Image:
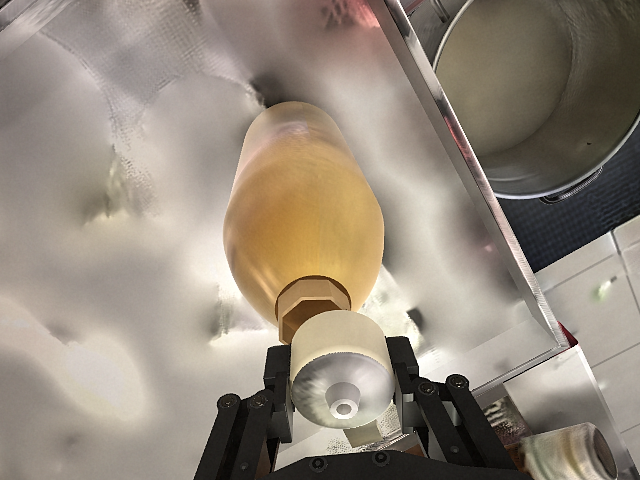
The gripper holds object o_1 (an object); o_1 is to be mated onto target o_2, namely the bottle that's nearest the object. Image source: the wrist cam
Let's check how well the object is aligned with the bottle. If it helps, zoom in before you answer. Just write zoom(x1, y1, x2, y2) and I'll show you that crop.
zoom(240, 260, 440, 460)
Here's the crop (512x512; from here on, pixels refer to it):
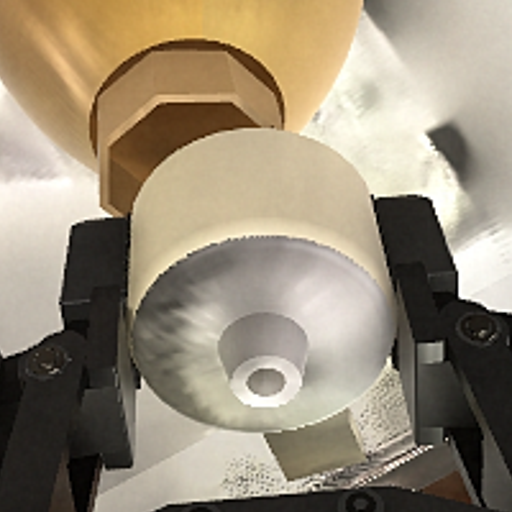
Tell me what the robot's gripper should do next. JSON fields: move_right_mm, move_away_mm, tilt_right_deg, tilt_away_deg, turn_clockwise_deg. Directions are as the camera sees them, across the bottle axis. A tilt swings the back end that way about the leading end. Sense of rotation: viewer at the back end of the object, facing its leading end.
{"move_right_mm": -7.7, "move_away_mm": -3.6, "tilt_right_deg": 5, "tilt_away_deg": 1, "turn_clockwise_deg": 0}
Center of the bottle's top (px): [192, 173]
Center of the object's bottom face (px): [253, 225]
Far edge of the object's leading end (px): [268, 318]
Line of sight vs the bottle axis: 37 deg
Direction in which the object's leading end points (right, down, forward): [-0.01, -0.43, 0.90]
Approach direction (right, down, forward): [-0.10, -0.43, 0.90]
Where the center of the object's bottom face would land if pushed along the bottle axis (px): [243, 182]
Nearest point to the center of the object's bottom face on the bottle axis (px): [199, 215]
